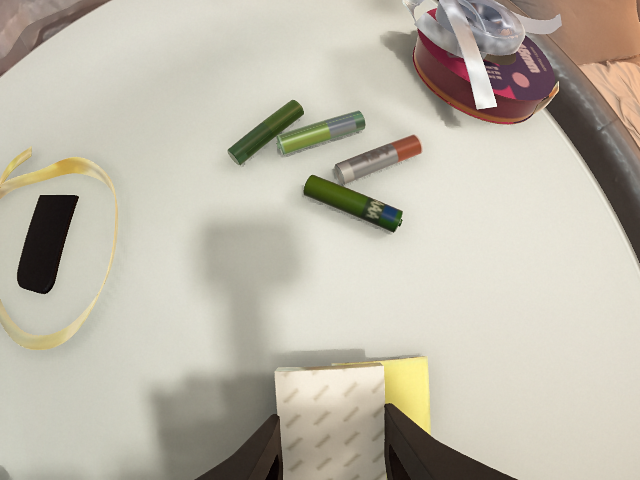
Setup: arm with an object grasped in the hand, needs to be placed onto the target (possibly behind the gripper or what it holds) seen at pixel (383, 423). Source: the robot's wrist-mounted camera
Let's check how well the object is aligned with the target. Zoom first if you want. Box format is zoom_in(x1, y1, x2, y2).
zoom_in(120, 120, 480, 480)
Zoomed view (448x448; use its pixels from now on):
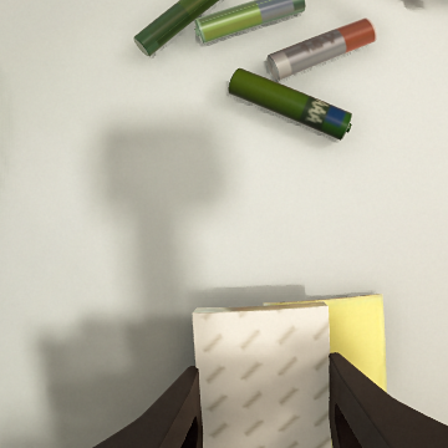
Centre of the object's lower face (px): [264, 386]
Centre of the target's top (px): [327, 377]
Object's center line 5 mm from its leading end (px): [264, 393]
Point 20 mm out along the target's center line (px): [339, 394]
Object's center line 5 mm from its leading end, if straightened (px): [264, 391]
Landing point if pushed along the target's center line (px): [264, 380]
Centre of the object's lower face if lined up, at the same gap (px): [331, 383]

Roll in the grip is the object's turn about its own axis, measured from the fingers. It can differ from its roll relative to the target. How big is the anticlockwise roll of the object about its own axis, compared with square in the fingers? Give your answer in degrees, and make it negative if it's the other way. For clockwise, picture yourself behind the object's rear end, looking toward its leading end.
0.9

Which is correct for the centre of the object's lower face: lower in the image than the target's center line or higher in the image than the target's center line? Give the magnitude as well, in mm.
0.3 mm lower

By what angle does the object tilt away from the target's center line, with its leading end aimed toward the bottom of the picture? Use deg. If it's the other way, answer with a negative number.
-7.0

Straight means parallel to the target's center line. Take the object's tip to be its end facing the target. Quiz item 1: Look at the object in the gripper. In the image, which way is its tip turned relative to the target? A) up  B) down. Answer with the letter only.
A
